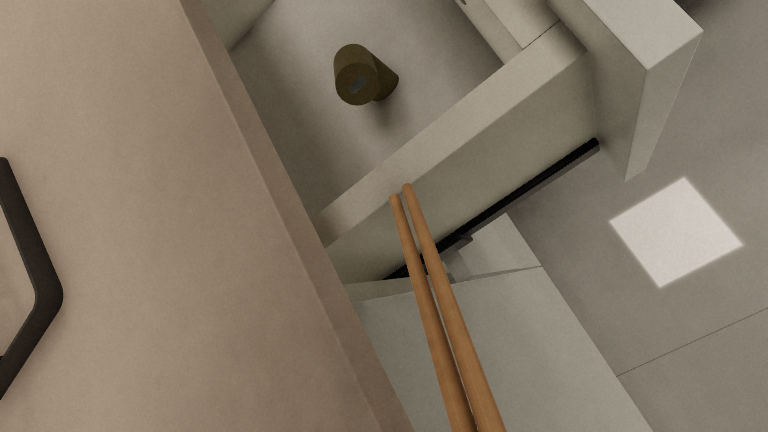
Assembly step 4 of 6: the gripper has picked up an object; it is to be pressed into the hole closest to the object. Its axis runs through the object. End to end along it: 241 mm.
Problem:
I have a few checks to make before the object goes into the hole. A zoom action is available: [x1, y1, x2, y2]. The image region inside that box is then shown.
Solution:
[250, 30, 480, 260]
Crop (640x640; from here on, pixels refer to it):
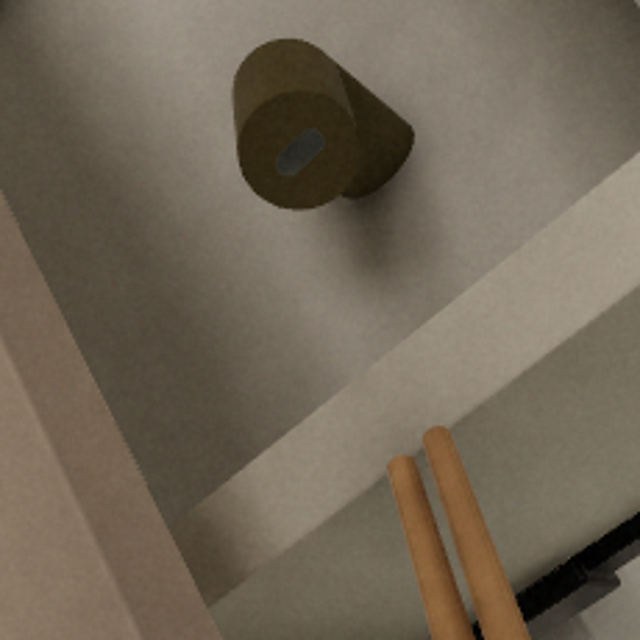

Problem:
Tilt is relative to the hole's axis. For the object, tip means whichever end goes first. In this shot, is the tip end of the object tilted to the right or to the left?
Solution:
It's tilted to the left.

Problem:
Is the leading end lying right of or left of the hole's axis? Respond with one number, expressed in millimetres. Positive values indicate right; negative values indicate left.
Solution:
9

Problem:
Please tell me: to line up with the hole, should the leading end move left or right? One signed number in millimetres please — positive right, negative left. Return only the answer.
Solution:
-9

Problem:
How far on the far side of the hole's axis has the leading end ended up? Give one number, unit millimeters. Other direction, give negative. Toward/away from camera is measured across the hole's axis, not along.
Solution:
-2

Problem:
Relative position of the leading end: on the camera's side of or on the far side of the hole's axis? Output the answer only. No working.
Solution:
camera's side
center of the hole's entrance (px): (299, 152)
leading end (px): (417, 449)
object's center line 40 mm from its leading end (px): (473, 620)
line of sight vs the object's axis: 36°
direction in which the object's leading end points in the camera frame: [-0.15, -0.61, 0.78]
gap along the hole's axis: 137 mm
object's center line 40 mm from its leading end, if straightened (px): (464, 621)
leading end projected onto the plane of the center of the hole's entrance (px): (333, 135)
